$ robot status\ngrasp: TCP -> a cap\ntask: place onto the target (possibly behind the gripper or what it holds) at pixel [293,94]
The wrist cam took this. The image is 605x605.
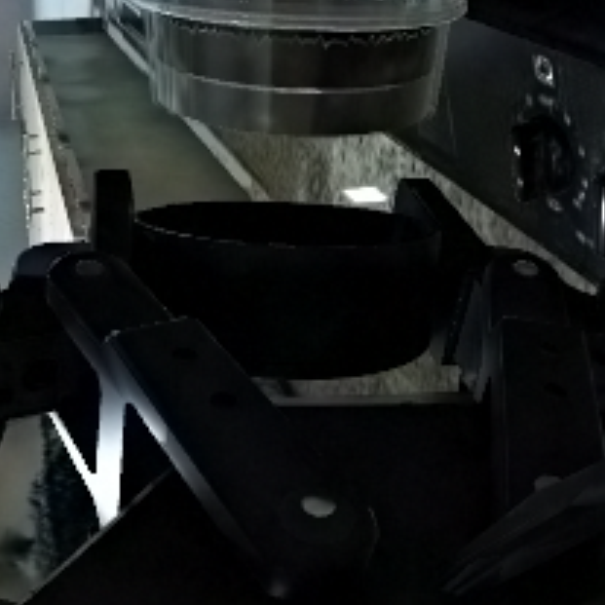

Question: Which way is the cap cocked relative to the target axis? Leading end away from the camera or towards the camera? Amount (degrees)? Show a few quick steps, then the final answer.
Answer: Leading end at (284, 220)
20 mm back along its center line: (278, 330)
If it were straight, that would be at (277, 319)
The difference has a component of 14.6 px towards the camera
At about 2.78 px/mm, that's 14.6 / 2.78 = 5.3 mm
Its rear end leans asin(5.3 / 20) = 15° that way, so its leading end points away from the camera
Answer: Away, 15°

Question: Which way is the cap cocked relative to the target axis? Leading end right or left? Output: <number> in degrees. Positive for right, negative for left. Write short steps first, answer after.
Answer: Leading end at (284, 220)
20 mm back along its center line: (278, 330)
If it were straight, that would be at (277, 319)
The difference has a component of 1.5 px right
At about 5.49 px/mm, that's 1.5 / 5.49 = 0.3 mm
Its rear end leans asin(0.3 / 20) = 1° that way, so its leading end points left
Answer: -1
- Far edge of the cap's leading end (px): (286, 201)
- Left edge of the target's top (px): (151, 88)
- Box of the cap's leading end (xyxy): [129, 200, 440, 247]
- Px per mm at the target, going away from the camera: 1.5
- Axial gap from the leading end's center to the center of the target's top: 21.9 mm
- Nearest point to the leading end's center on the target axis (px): (287, 214)
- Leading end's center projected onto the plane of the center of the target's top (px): (291, 98)
